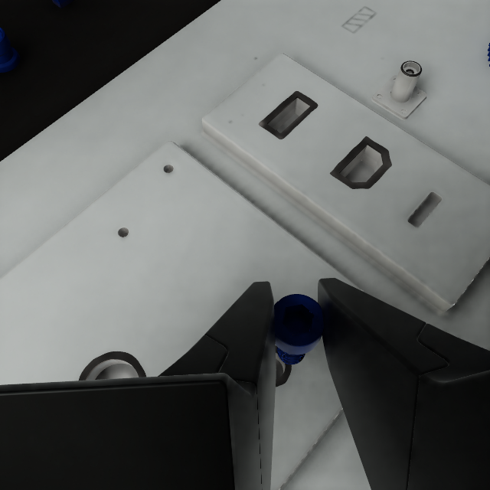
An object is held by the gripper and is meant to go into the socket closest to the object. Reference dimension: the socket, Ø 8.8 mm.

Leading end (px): (291, 350)
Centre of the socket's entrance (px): (271, 365)
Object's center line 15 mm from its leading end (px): (294, 335)
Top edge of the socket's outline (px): (270, 351)
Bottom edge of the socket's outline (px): (271, 380)
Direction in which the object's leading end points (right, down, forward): [0.04, 0.46, 0.89]
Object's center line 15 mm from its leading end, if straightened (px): (296, 337)
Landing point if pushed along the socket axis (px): (287, 359)
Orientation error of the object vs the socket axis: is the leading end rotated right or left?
Right
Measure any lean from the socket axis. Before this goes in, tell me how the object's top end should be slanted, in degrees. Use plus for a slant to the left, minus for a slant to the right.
-1.7°
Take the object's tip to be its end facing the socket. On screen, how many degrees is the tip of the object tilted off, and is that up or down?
2.4°, down
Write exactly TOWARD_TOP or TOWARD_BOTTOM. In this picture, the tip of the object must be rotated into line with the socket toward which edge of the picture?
TOWARD_TOP
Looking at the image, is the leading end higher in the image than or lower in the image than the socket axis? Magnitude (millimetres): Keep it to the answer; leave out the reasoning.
1.9 mm higher
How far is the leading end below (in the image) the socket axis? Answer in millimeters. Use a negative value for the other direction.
-1.9
